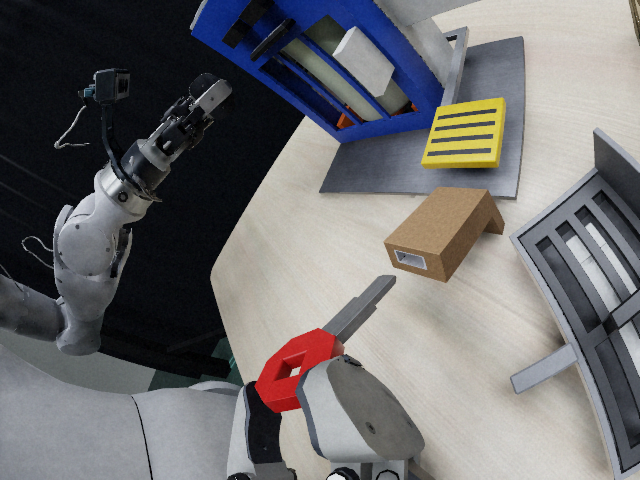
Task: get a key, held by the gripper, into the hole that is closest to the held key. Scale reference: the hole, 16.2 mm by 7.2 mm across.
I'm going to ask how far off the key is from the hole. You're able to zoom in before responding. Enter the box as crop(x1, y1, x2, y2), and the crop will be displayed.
crop(310, 230, 450, 370)
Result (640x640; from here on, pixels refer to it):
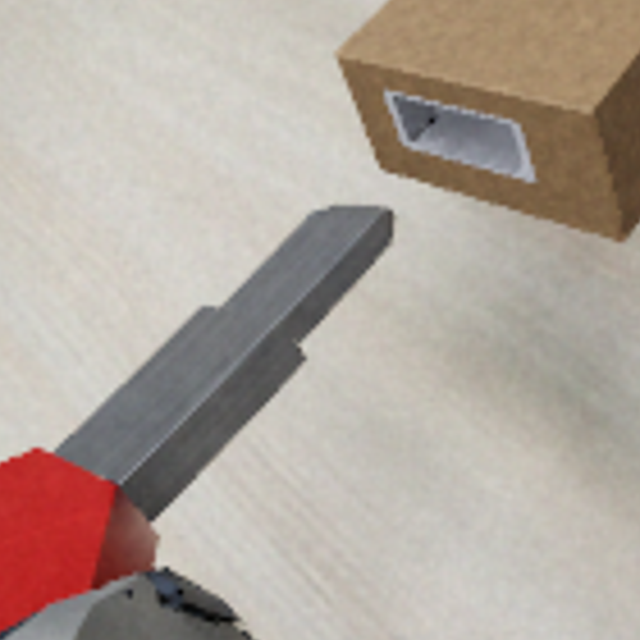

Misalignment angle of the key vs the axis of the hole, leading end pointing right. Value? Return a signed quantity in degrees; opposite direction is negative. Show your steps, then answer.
Leading end at [366, 209]
50 mm back along its center line: [52, 533]
If it were straight, that would be at [48, 529]
The difference has a component of 5.9 px right
At about 9.94 px/mm, that's 5.9 / 9.94 = 0.6 mm
Its back end leans asin(0.6 / 50) = 1° that way, so its leading end points left
So: -1

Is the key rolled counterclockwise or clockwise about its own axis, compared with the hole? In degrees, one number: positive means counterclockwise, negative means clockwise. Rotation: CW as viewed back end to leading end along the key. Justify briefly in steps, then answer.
Across its leading end, its midline runs from [360, 200] to [372, 219]
Matched to the hole, that would run from [363, 200] to [370, 218]
So it's rolled about 16° counterclockwise
So: 16

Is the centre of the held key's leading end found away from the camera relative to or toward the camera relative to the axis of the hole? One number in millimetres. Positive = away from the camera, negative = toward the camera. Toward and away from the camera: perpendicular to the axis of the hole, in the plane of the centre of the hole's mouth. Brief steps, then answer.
Leading end at [366, 209], hole at [458, 135]
Gap along the axis ≈ 6.1 mm
Pushed straight in, it lands at [399, 175]
Its miss has a component of 69.4 px away from the camera
Scale that way ≈ 4.69 px/mm
Offset = 69.4 / 4.69 = 14.8 mm
So: 14.8
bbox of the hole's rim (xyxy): [391, 94, 527, 177]
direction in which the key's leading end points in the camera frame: [0.71, -0.60, 0.37]
